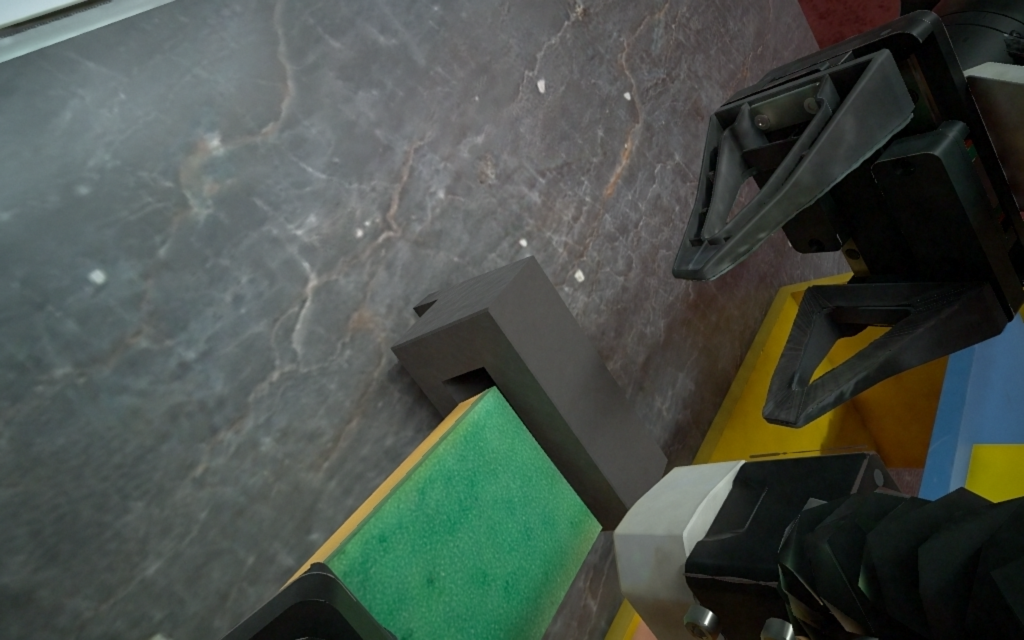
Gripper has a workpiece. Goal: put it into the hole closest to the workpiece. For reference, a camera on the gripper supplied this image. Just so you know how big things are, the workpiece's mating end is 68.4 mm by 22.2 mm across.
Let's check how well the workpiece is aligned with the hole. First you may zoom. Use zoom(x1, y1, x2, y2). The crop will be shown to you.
zoom(310, 180, 770, 640)
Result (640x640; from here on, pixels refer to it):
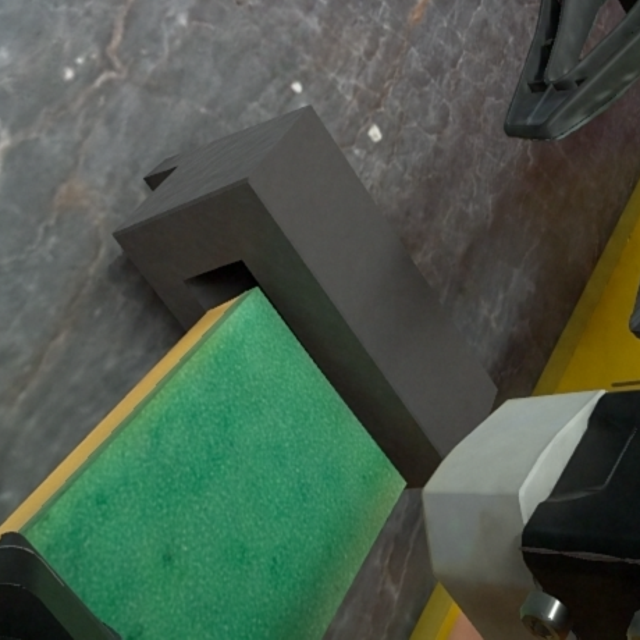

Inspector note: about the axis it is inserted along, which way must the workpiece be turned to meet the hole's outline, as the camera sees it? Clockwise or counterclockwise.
clockwise

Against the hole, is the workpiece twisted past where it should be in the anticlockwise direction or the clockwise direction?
anticlockwise

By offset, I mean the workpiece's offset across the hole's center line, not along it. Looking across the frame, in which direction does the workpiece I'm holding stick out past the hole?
To the right.

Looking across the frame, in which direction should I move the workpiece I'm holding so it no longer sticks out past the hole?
To the left.
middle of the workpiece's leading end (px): (307, 394)
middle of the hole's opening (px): (282, 366)
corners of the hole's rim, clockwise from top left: (181, 279), (241, 259), (381, 451), (317, 458)
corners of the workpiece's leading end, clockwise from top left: (209, 307), (258, 285), (408, 483), (351, 492)
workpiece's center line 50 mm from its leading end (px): (203, 535)
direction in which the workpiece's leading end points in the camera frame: [0.50, -0.49, 0.71]
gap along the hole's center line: 4.7 mm
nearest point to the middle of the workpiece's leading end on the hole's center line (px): (275, 378)
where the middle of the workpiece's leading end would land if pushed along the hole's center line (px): (314, 382)
